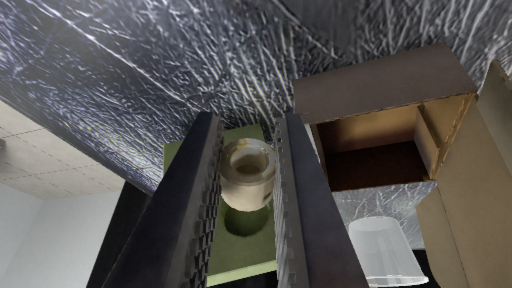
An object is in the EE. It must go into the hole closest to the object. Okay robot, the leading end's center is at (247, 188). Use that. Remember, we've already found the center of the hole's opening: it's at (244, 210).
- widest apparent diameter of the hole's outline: 51 px
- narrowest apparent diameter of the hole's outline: 47 px
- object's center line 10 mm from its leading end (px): (247, 171)
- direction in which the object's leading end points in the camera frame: [-0.03, 0.68, 0.74]
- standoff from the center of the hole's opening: 30 mm
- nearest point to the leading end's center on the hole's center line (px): (233, 181)
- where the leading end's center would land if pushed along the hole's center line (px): (255, 216)
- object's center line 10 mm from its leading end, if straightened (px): (243, 174)
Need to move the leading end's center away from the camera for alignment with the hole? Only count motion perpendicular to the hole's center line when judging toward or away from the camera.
yes
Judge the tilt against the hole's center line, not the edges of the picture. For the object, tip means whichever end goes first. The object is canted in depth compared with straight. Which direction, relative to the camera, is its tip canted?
Toward the camera
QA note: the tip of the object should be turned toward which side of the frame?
Right
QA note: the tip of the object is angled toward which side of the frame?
Left
